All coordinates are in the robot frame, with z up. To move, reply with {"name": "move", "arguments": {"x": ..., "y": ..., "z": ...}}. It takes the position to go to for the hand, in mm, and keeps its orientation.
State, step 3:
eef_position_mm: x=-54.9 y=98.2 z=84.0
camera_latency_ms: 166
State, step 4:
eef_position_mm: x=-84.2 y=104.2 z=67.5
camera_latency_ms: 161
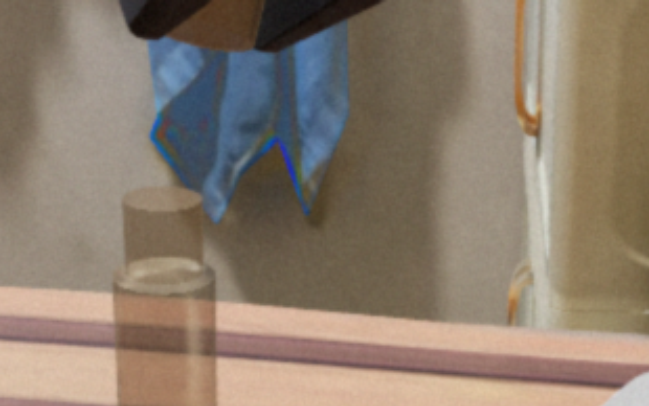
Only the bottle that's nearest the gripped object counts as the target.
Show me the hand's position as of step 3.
x=-54.9 y=98.2 z=84.0
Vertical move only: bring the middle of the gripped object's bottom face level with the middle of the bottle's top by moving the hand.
{"name": "move", "arguments": {"x": -84.2, "y": 104.2, "z": 43.9}}
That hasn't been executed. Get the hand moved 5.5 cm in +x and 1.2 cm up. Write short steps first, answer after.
Now at x=-84.2 y=104.2 z=67.5
Move by x=55.0 y=0.0 z=12.0
x: -84.2 + 55.0 = -29.2
y: 104.2 + 0.0 = 104.2
z: 67.5 + 12.0 = 79.5
=> {"name": "move", "arguments": {"x": -29.2, "y": 104.2, "z": 79.5}}
